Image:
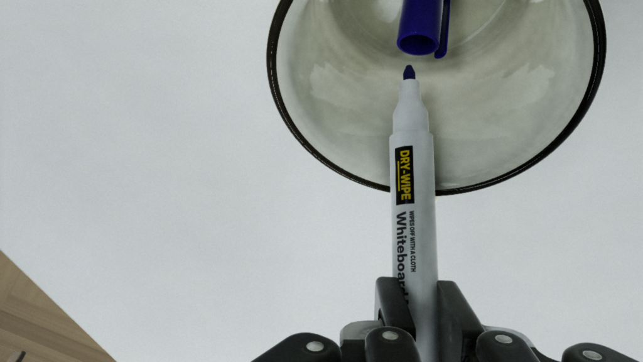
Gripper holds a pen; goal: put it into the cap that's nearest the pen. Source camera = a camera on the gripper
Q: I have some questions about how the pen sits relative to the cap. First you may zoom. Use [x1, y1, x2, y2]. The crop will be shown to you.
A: [330, 0, 460, 130]
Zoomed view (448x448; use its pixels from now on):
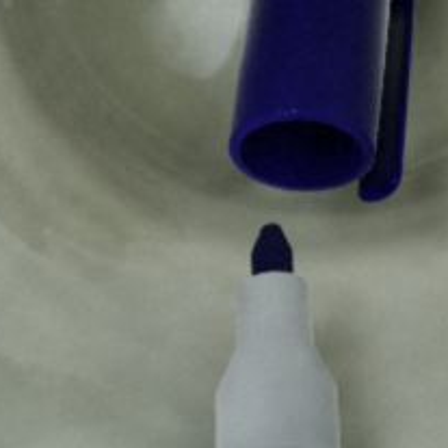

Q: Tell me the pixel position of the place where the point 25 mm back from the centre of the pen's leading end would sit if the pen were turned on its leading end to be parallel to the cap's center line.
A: [244, 440]

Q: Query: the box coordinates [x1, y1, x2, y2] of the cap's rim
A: [239, 119, 363, 186]

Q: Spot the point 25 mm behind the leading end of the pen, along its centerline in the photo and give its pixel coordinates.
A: [277, 442]

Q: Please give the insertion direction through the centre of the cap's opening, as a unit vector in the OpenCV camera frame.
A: [0.15, -0.95, 0.27]

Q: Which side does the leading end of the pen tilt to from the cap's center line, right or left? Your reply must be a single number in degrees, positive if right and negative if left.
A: -7.7

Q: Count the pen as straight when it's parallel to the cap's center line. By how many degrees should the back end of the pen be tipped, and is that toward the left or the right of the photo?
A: 7.7°, toward the left.

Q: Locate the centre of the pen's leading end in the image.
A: [270, 223]

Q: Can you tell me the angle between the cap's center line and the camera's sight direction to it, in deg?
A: 58.5°

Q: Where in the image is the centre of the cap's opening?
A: [300, 154]

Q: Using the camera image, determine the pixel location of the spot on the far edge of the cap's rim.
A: [296, 186]

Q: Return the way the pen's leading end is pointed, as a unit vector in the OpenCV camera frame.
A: [0.02, -0.96, 0.28]

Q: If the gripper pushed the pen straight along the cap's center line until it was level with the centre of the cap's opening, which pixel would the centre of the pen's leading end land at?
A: [279, 154]

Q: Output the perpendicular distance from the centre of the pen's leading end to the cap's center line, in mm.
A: 2 mm
